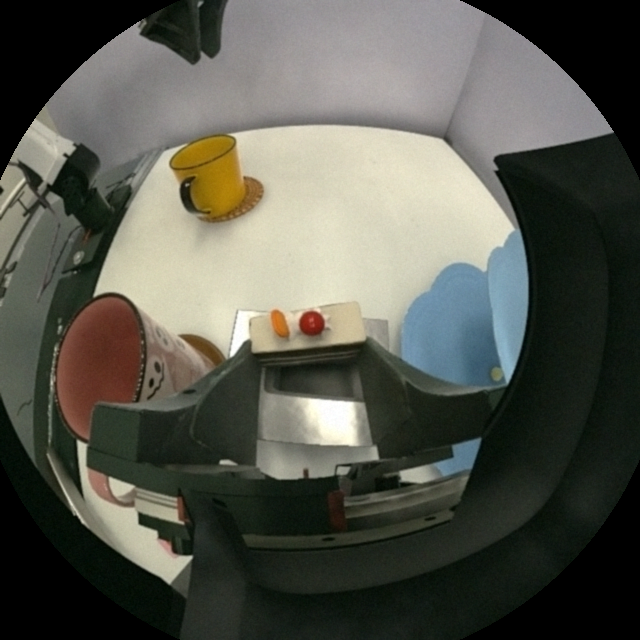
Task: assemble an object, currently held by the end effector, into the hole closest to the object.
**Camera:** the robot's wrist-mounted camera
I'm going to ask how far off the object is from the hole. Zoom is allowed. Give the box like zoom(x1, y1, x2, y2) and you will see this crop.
zoom(180, 210, 390, 420)
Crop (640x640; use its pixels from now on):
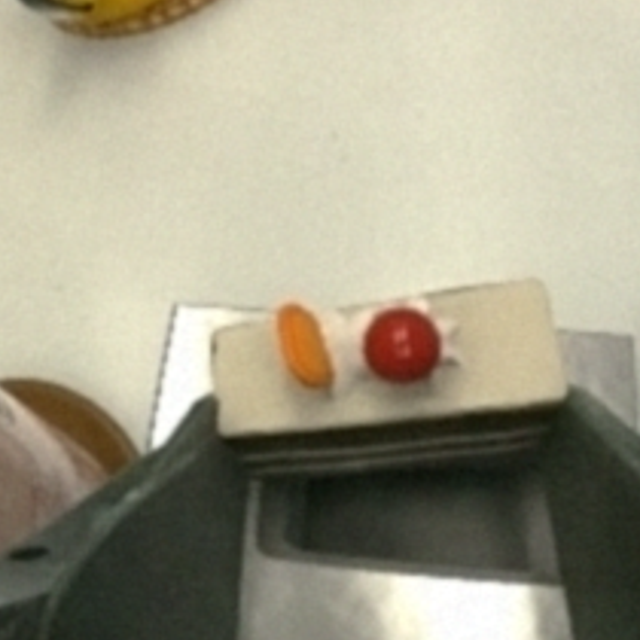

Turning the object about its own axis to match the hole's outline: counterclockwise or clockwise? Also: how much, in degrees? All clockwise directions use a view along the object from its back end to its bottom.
clockwise, 12 degrees

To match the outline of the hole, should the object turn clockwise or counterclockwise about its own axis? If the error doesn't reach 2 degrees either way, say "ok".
clockwise

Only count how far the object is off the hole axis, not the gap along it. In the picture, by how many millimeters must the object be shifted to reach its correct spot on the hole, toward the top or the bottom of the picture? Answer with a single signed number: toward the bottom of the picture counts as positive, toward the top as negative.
+18.5 mm

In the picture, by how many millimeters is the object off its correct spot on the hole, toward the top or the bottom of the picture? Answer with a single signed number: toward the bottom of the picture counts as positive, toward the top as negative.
-18.5 mm

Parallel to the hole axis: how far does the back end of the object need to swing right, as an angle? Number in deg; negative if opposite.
-1

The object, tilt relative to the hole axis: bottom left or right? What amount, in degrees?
left, 1 degree

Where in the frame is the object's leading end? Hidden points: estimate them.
[386, 416]

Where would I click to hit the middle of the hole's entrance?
[439, 502]

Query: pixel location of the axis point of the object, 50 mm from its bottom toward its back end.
[386, 322]

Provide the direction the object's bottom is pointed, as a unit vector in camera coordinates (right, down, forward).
[-0.05, 0.41, 0.91]

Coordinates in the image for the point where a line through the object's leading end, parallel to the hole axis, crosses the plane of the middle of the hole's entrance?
[386, 424]
